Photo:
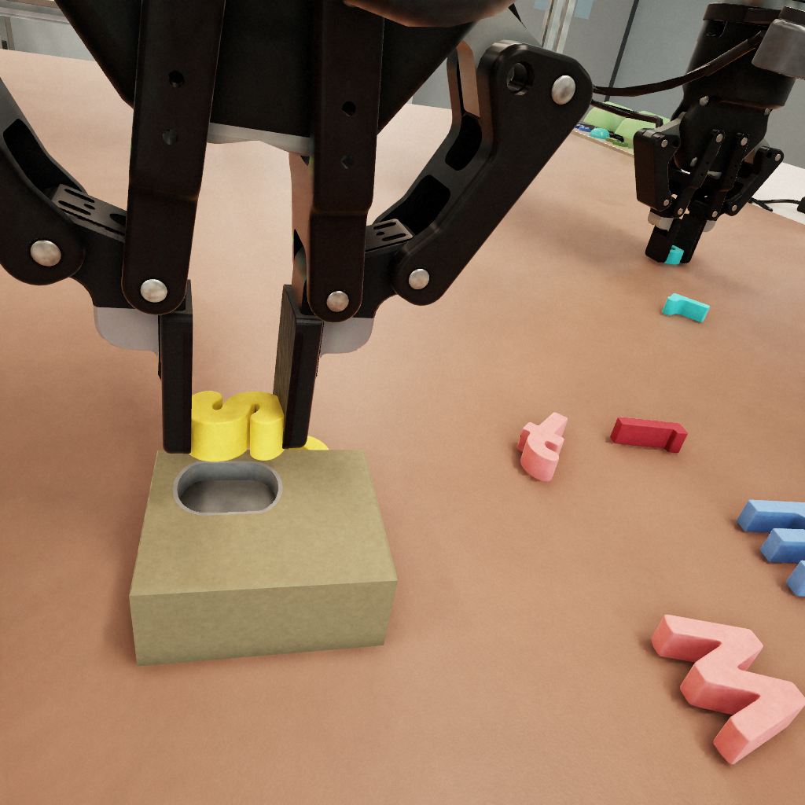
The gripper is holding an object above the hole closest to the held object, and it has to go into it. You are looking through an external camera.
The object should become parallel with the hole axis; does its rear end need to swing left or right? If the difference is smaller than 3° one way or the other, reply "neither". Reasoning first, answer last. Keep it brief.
Bottom at (236, 443)
10 mm back along its center line: (236, 408)
If it were straight, that would be at (236, 411)
The difference has a component of 0.4 px left
At about 4.09 px/mm, that's 0.4 / 4.09 = 0.1 mm
Its rear end leans asin(0.1 / 10) = 1° that way, so its bottom points right
=> neither

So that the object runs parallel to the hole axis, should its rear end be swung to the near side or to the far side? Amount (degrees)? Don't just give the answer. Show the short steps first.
If it were straight, the object would be seen about 53° from end-on
It's seen about 62° from end-on
Its rear end leans 62 - 53 = 9° to the far side, so its bottom points to the near side
=> 9° to the near side

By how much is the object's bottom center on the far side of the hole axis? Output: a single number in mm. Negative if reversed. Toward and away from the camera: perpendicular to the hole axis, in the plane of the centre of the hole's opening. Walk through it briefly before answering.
Bottom at (236, 443), hole at (228, 486)
Gap along the axis ≈ 16.2 mm
Pushed straight in, it lands at (235, 490)
Its miss has a component of 4.8 px to the near side
Scale that way ≈ 2.39 px/mm
Offset = 4.8 / 2.39 = 2.0 mm
=> -2.0

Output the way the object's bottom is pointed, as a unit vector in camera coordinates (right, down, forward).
[-0.11, 0.91, 0.40]

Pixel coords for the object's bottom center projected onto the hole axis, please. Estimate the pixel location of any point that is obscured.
(229, 438)

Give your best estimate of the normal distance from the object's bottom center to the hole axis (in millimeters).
2.7
